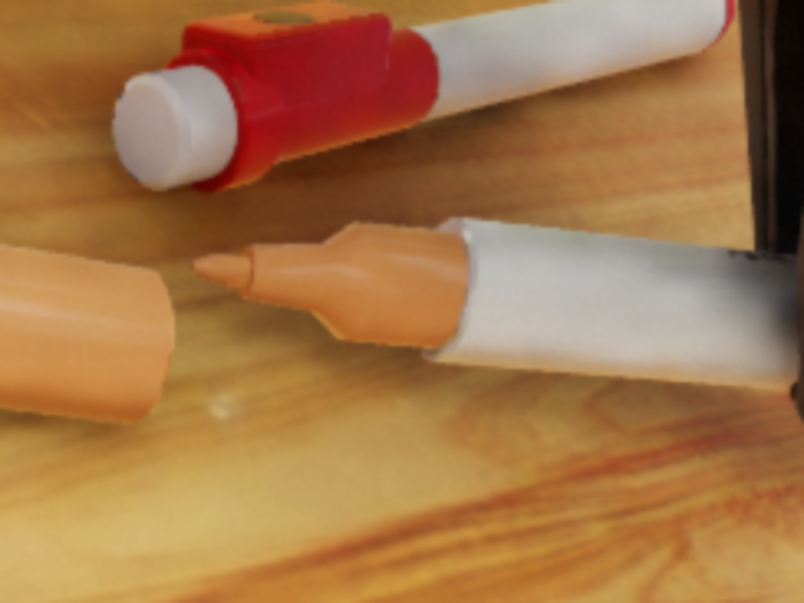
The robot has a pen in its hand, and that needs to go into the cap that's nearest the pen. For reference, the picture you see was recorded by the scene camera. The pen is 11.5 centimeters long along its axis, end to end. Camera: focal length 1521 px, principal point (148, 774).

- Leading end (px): (192, 266)
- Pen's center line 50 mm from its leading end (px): (679, 313)
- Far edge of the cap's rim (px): (117, 342)
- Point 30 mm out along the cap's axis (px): (433, 391)
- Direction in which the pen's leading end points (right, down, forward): [-0.95, 0.01, -0.30]
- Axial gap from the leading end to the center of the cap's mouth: 5.5 mm
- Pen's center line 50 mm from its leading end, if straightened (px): (628, 343)
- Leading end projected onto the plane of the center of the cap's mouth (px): (135, 256)
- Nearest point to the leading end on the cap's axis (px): (200, 357)
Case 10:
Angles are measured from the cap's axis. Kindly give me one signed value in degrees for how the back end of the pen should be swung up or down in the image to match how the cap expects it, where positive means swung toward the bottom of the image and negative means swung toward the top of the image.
+3.8°
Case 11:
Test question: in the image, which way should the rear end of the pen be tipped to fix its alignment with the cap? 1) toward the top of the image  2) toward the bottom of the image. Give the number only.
2
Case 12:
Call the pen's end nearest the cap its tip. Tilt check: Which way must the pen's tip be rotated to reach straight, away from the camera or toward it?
The tip must be rotated 7.6° toward the camera.
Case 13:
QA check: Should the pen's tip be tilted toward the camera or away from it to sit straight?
The tip should be tilted 7.6° toward the camera.
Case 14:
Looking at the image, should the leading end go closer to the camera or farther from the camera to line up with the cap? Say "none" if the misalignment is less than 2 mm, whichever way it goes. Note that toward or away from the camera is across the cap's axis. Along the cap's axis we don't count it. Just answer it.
Closer
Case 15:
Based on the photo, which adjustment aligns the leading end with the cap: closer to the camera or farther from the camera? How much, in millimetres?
Closer, 4.4 mm
